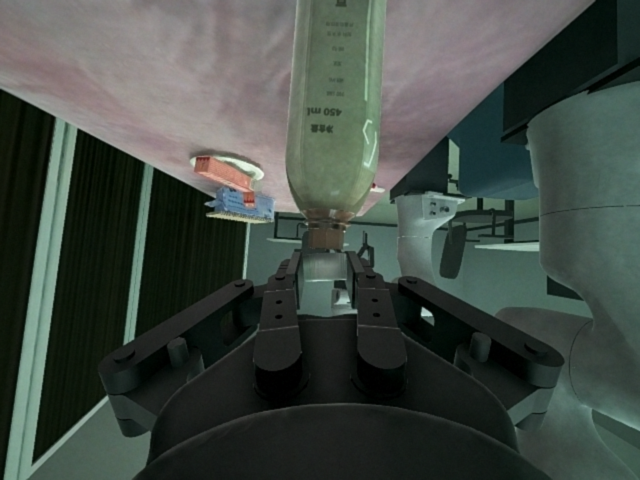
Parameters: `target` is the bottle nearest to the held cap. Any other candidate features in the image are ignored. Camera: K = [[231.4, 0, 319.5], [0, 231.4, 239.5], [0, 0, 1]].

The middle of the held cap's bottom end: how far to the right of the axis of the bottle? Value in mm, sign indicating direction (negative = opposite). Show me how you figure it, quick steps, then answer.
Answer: Leading end at (324, 255), bottle at (325, 248)
Gap along the axis ≈ 4.4 mm
Pushed straight on, it lands at (325, 248)
Its miss has a component of 0.5 px left
Scale that way ≈ 1.5 px/mm
Offset = 0.5 / 1.5 = 0.3 mm
Answer: -0.3
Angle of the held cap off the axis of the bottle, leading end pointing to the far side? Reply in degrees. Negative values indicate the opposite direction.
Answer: 7
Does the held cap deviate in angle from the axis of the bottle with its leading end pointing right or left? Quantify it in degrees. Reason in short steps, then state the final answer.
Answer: Leading end at (324, 255)
10 mm back along its center line: (325, 270)
If it were straight, that would be at (323, 270)
The difference has a component of 1.7 px right
At about 1.53 px/mm, that's 1.7 / 1.53 = 1.1 mm
Its rear end leans asin(1.1 / 10) = 6° that way, so its leading end points left
Answer: Left, 6°
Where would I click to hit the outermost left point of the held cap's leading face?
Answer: (302, 256)
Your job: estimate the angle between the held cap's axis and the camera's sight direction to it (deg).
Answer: 84°
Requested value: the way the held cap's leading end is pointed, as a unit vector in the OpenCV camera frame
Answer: [-0.04, -0.98, 0.18]
